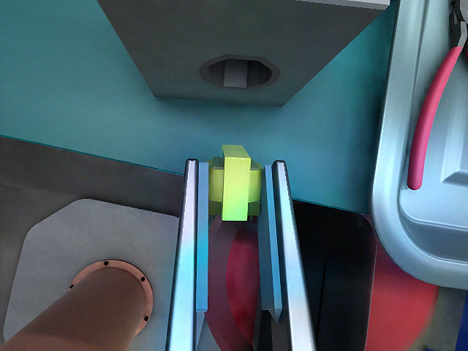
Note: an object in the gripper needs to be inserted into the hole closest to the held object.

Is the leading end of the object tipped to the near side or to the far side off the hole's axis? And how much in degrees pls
Near side, 15 deg
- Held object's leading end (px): [234, 150]
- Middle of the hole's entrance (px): [238, 75]
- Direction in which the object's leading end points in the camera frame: [0.05, -0.97, -0.24]
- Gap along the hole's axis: 0.0265 m
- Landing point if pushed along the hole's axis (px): [238, 72]
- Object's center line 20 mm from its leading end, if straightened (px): [231, 209]
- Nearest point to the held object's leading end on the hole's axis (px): [234, 151]
